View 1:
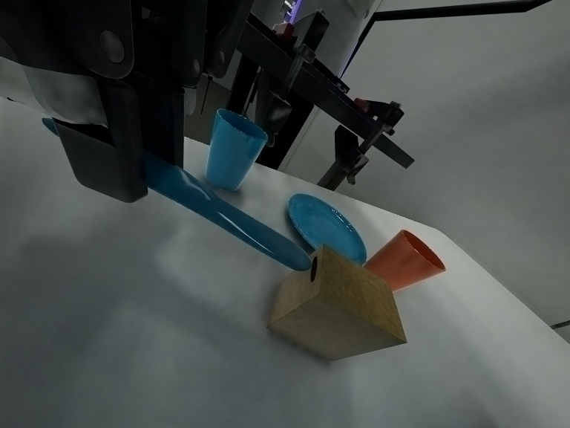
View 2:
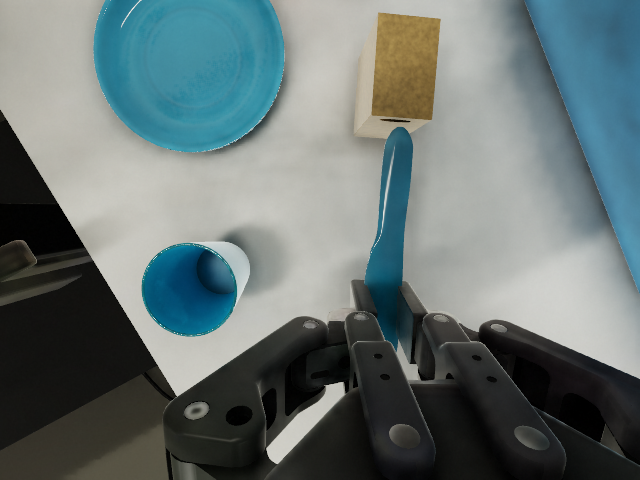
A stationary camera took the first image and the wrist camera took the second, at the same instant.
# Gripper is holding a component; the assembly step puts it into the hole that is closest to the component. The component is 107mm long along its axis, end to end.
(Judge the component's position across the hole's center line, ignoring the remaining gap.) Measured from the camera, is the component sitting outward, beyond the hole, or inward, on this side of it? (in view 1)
Inward
